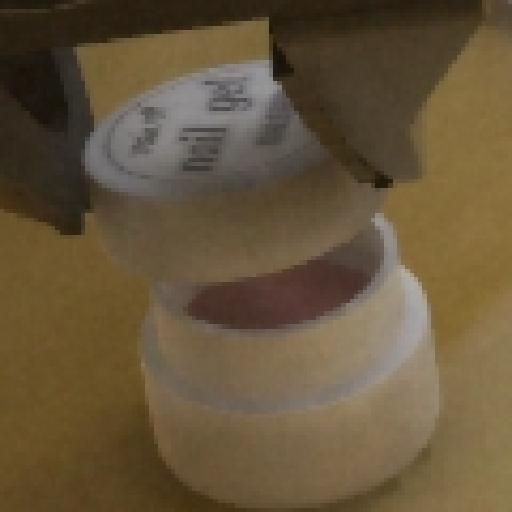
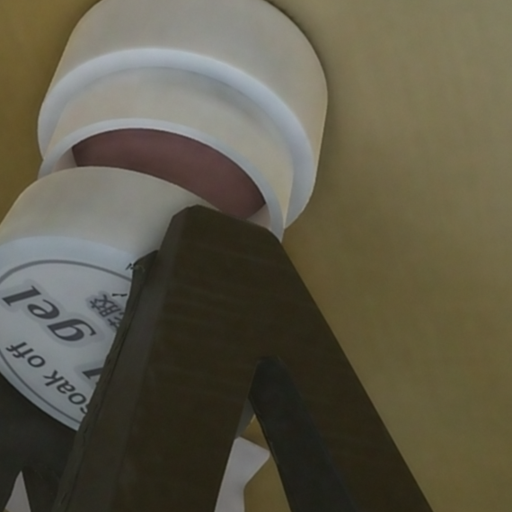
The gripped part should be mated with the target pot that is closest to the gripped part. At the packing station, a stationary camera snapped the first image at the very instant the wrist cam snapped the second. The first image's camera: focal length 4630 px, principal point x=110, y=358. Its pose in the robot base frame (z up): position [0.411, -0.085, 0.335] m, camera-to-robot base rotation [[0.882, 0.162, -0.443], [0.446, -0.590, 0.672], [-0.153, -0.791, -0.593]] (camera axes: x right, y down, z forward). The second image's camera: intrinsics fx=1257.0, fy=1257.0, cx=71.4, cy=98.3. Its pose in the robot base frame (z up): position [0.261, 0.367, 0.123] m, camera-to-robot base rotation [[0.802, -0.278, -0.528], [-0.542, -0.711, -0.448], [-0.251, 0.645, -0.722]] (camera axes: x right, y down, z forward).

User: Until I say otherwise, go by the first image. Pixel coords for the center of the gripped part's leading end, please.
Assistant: x=244, y=211

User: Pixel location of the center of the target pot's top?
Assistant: x=272, y=260

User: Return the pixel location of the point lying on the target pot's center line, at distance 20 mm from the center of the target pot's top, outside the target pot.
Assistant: x=248, y=117

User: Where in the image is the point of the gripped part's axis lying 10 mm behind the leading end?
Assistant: x=227, y=133

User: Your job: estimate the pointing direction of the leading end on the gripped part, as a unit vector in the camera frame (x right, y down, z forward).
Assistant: [0.21, 0.86, 0.46]

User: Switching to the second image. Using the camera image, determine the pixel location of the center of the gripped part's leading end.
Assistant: x=143, y=281

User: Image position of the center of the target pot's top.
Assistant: x=157, y=212

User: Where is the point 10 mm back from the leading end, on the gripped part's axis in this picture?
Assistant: x=109, y=347

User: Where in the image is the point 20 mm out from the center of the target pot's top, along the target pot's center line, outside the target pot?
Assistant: x=118, y=350

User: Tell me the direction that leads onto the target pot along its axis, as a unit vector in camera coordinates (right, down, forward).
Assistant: [0.25, -0.65, 0.72]

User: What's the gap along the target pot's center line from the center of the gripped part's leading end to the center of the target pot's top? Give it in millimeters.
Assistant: 8 mm

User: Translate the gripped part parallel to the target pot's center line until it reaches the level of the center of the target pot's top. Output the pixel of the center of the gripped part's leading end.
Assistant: x=158, y=227

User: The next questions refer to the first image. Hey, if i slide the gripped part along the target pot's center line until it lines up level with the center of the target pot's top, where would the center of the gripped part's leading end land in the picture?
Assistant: x=254, y=270

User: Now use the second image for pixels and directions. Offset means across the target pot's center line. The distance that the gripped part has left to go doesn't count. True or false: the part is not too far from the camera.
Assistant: False

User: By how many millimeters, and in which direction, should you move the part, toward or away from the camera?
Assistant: 2 mm toward the camera

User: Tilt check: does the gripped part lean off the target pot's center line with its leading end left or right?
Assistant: Right

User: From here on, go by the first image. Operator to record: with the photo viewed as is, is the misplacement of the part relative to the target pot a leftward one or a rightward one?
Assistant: Leftward

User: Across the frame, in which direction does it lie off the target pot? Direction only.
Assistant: left
